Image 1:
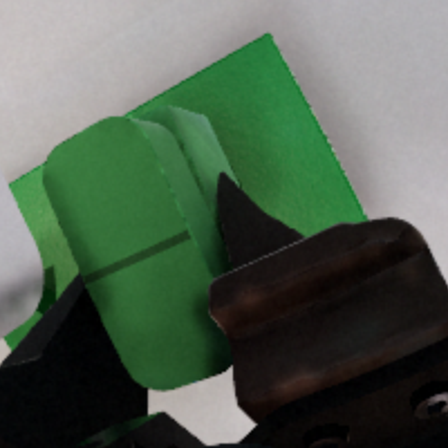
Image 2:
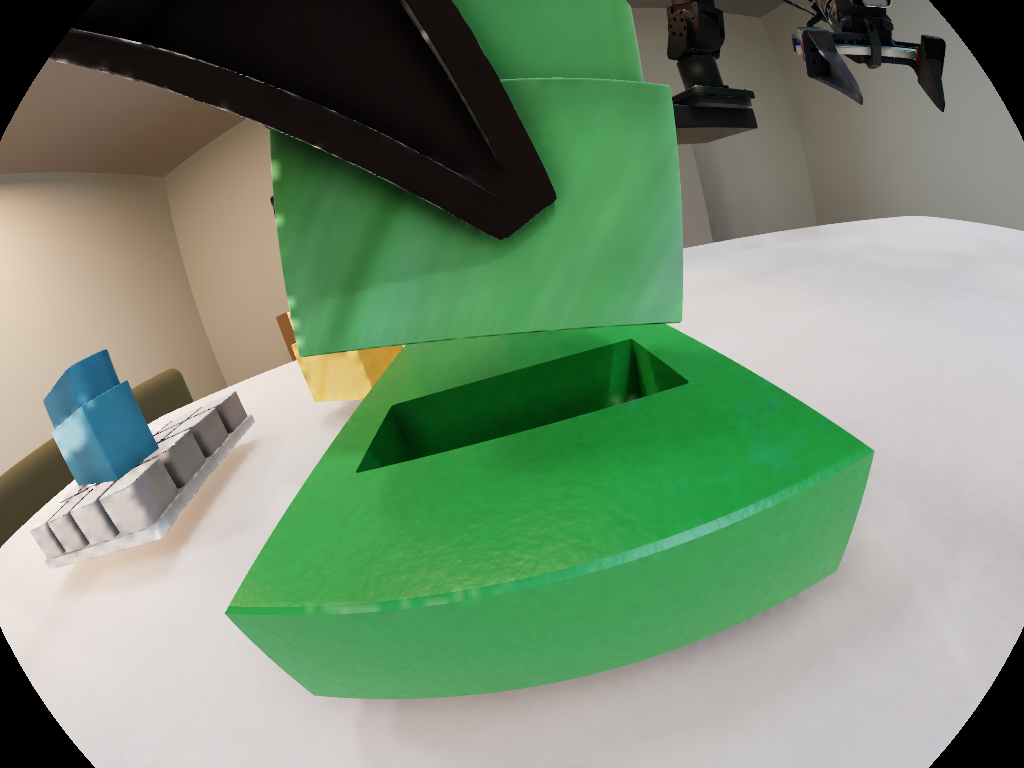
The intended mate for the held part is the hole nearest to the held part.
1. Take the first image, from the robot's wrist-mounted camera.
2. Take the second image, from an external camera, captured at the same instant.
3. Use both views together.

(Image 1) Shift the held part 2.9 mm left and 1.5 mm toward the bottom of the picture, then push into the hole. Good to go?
Not yet. Tilt the held part's rear end 5 degrees right and 10 degrees toward the bottom of the picture, pivoting on its leading end. Then make that move, and slide it straight in.

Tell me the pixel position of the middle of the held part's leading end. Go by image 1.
[204, 225]

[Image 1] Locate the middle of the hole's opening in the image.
[206, 214]

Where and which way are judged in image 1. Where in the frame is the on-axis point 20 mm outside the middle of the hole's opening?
[194, 231]

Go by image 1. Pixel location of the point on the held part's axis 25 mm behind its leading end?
[180, 237]

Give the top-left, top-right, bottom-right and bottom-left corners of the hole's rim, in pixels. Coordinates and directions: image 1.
[124, 155], [201, 112], [288, 271], [209, 306]

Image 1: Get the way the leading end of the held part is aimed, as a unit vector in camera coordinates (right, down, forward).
[0.28, 0.04, 0.96]

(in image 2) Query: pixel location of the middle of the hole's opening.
[513, 396]

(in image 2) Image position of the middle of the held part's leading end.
[488, 316]

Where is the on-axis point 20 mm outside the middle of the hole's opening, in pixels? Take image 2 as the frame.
[486, 303]

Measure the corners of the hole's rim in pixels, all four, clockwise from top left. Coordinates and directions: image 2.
[391, 405], [631, 338], [690, 382], [354, 473]

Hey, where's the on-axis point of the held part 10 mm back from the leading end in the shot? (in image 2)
[483, 262]

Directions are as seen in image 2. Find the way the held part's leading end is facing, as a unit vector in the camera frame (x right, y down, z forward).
[0.08, 0.93, 0.36]

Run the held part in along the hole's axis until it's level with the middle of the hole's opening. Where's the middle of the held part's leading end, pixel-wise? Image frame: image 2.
[514, 403]

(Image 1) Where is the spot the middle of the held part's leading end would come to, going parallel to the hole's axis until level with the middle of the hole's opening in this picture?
[214, 210]
